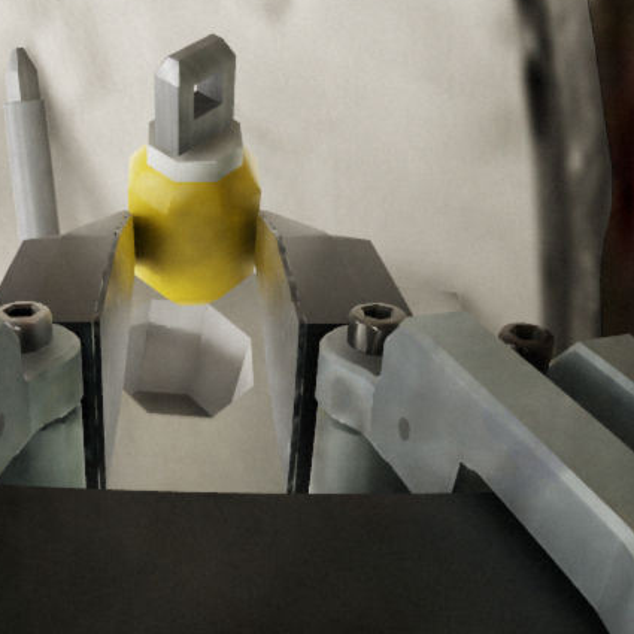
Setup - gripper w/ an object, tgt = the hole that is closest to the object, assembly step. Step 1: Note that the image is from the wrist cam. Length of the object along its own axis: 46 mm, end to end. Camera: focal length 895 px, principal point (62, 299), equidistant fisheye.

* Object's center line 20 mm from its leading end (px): (193, 193)
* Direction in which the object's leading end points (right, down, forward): [0.08, 0.69, 0.72]
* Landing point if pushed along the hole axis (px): (183, 320)
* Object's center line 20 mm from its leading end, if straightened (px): (208, 196)
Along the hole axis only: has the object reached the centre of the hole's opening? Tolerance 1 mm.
No
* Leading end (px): (191, 284)
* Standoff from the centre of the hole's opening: 9.4 mm
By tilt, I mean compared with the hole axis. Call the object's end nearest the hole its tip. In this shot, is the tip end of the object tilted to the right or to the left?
It's tilted to the right.
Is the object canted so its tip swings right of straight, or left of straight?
Right
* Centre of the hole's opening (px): (180, 355)
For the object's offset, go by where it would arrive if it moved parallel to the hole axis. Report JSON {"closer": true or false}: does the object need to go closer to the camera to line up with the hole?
{"closer": true}
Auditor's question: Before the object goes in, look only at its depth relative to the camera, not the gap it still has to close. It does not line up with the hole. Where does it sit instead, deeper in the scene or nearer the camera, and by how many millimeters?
Deeper in the scene, 8.1 mm
